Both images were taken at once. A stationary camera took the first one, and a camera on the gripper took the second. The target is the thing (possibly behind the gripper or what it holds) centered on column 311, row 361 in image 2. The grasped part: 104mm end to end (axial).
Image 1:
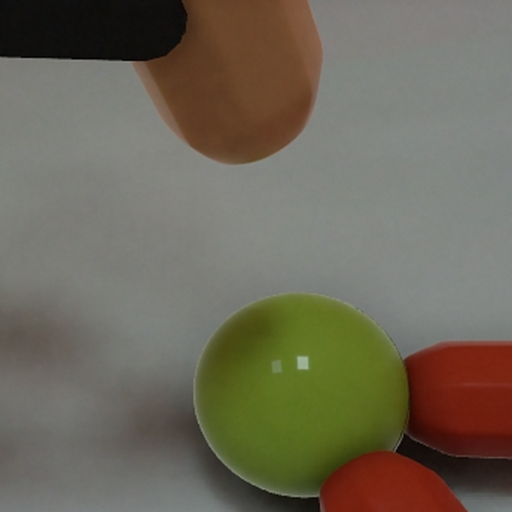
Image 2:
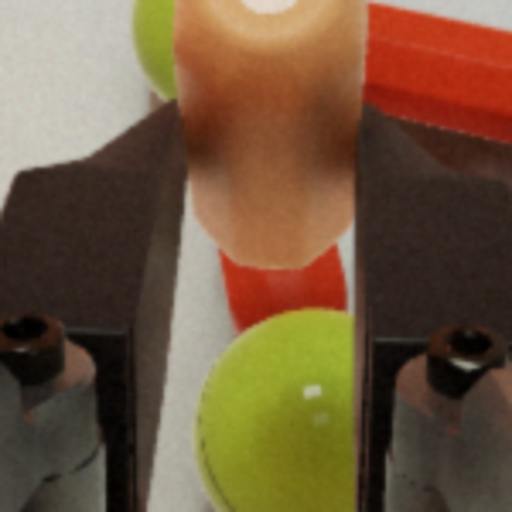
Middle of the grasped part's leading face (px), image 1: [318, 268]
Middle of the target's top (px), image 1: [297, 332]
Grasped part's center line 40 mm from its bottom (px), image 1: [216, 34]
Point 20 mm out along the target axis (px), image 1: [299, 241]
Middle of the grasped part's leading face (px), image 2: [277, 299]
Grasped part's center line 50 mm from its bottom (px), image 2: [271, 123]
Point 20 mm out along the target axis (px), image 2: [303, 266]
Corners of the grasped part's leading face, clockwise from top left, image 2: [163, 293], [283, 195], [391, 305], [270, 410]
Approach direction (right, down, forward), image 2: [0.08, 0.69, 0.72]
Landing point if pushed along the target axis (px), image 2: [282, 349]
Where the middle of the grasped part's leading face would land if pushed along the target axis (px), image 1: [316, 314]

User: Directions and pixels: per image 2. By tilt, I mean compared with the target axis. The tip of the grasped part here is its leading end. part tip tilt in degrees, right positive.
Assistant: -2

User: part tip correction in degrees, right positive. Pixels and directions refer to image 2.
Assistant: 2

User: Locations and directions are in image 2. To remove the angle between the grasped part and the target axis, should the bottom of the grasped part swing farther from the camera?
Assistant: No

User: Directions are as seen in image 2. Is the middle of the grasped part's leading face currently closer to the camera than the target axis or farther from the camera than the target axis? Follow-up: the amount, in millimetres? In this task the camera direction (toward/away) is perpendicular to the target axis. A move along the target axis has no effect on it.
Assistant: Farther, 2 mm

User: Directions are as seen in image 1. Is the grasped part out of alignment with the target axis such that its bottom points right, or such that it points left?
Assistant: Right

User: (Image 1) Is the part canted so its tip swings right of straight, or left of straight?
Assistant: Right
